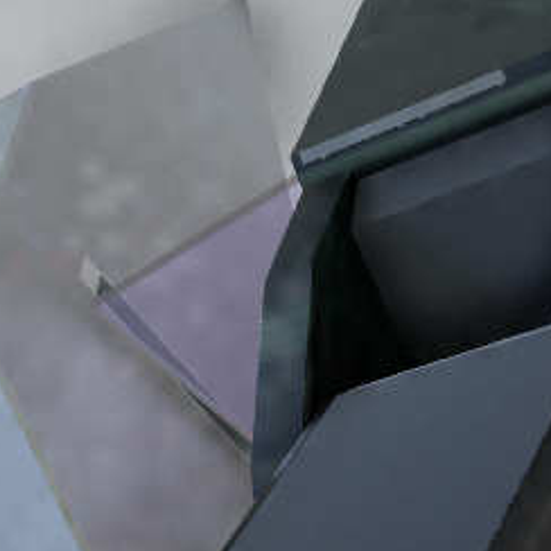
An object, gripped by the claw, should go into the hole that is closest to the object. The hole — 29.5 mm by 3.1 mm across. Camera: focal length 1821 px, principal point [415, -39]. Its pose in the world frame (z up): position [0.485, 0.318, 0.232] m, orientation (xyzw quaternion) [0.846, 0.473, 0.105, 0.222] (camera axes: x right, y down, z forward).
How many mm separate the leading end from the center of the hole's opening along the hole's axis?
2 mm
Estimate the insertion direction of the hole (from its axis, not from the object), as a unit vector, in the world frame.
[0.00, -1.00, 0.00]
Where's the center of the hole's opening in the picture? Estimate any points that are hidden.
[180, 372]
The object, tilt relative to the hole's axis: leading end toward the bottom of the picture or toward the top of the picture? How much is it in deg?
5 deg down
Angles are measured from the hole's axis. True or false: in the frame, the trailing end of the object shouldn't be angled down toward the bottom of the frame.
False
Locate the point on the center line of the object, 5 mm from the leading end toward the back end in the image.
[213, 352]
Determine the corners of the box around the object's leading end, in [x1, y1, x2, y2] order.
[91, 299, 254, 445]
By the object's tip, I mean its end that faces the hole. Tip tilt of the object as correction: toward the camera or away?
As correction, the tip should be tilted 4° away from the camera.
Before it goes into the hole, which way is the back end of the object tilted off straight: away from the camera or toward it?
The back end is tilted 4° away from the camera.
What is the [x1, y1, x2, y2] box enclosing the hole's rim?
[96, 274, 258, 466]
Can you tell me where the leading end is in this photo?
[176, 375]
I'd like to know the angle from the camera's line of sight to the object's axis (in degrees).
65
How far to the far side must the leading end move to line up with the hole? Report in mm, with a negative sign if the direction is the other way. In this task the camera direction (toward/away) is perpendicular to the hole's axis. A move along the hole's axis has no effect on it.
4
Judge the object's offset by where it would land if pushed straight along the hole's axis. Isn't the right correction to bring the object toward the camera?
No
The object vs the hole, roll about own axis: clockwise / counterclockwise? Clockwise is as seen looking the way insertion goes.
Counterclockwise
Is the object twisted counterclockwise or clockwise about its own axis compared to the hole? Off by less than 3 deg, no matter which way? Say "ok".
Counterclockwise
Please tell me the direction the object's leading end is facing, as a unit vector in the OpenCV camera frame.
[-0.82, 0.53, 0.20]
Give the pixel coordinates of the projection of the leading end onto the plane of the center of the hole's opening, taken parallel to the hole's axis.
[162, 381]
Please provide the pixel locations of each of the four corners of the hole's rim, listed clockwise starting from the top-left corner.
[100, 274], [258, 446], [255, 466], [96, 293]
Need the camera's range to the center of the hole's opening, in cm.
20.5 cm
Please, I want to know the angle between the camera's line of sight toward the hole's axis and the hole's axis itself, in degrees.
62
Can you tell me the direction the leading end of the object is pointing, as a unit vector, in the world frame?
[0.04, -0.99, 0.10]
